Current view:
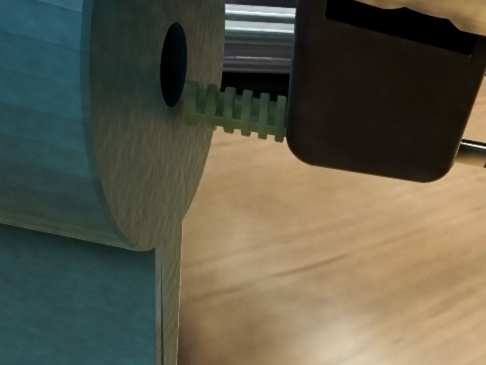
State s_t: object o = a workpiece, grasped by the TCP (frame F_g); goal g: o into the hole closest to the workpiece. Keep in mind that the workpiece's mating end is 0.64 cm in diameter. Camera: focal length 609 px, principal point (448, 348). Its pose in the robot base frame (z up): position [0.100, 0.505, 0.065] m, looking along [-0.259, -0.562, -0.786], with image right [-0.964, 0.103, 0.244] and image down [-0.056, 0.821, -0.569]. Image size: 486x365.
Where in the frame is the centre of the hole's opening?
(174, 65)
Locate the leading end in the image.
(186, 102)
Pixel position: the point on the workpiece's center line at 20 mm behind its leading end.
(340, 129)
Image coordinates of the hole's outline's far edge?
(186, 69)
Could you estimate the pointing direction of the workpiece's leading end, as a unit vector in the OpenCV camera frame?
[-0.96, -0.08, -0.28]
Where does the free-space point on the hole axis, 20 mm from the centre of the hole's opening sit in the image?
(334, 106)
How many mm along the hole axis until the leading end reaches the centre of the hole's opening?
1.2 mm
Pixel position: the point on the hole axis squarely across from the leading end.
(184, 68)
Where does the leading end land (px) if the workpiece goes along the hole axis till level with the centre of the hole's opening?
(177, 100)
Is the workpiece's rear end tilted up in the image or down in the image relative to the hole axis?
up
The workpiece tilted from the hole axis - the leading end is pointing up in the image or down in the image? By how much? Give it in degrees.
down, 4 degrees
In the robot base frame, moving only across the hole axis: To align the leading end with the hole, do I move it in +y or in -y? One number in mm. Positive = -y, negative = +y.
0.4
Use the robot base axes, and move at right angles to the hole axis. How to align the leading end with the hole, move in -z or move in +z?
+z
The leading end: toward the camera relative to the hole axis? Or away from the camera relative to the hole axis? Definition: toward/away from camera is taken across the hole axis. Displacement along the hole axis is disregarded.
away
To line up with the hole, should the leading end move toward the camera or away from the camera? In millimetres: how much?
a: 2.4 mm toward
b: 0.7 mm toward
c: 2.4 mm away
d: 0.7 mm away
a
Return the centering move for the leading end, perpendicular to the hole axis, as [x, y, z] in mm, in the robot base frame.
[-0.1, -0.4, 4.7]
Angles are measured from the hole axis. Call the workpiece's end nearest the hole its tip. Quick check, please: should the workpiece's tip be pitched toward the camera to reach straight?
No
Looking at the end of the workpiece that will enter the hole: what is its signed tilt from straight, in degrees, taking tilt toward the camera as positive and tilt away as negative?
8°
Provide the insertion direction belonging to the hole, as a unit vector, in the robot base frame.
[0.99, -0.16, 0.00]
